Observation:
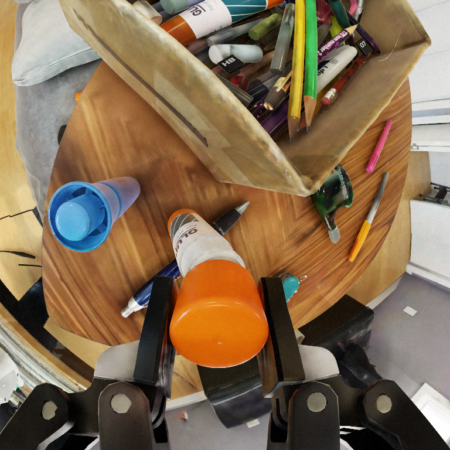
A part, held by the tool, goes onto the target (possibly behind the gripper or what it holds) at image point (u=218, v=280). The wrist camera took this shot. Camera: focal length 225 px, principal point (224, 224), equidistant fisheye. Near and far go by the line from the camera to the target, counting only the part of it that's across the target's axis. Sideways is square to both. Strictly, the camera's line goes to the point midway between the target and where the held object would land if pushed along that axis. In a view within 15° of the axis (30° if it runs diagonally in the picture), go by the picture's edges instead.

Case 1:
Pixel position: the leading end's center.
(218, 293)
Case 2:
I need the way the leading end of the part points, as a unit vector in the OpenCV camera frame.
[-0.06, -0.24, 0.97]
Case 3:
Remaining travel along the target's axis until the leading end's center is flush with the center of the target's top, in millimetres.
5 mm
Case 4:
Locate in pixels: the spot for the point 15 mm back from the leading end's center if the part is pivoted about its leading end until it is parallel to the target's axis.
(232, 315)
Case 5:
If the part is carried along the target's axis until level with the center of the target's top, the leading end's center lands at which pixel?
(214, 286)
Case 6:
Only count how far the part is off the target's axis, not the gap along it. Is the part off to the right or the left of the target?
It's off to the left.
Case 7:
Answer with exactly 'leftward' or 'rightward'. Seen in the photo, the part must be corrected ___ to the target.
rightward
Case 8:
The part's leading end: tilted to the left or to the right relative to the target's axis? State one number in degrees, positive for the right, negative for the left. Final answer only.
+13
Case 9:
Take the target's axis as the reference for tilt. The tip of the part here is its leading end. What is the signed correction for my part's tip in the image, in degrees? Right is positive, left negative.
-13°
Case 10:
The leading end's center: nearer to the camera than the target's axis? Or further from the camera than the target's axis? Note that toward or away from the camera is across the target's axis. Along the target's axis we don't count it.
further
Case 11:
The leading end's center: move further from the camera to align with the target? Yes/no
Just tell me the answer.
no
